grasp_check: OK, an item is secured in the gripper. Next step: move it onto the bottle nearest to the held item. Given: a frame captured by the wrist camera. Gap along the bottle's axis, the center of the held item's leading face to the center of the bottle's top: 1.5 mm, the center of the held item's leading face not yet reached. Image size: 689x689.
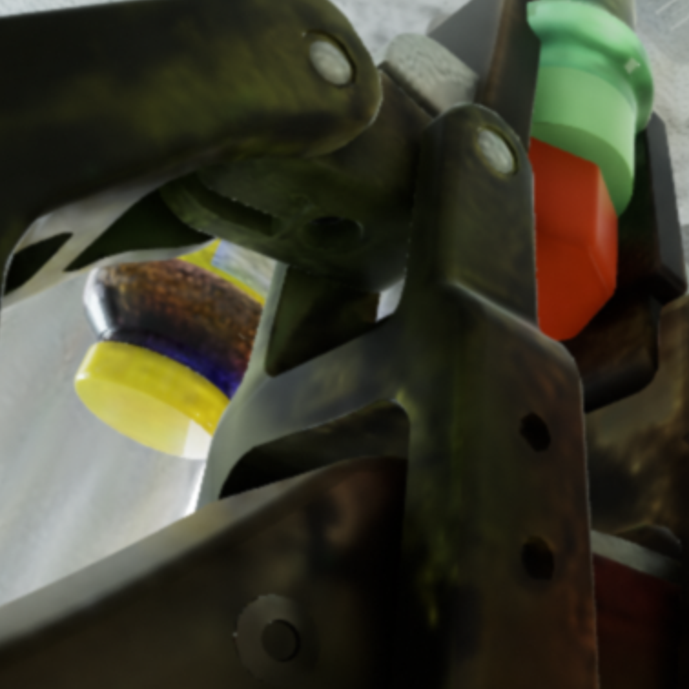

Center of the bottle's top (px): (546, 187)
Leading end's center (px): (521, 211)
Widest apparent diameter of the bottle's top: 174 px
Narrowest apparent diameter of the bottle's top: 120 px
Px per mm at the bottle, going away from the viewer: 5.5
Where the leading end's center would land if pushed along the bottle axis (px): (522, 203)
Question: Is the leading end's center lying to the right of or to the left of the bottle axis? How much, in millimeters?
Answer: Left, 2.8 mm
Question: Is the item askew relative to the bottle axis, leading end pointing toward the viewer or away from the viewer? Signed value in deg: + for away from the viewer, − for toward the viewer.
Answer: 4
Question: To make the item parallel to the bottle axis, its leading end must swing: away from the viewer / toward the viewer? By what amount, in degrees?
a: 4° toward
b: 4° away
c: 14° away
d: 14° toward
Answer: a
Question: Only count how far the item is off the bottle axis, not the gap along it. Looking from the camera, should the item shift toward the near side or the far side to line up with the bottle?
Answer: Near side
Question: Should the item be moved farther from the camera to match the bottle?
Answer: No
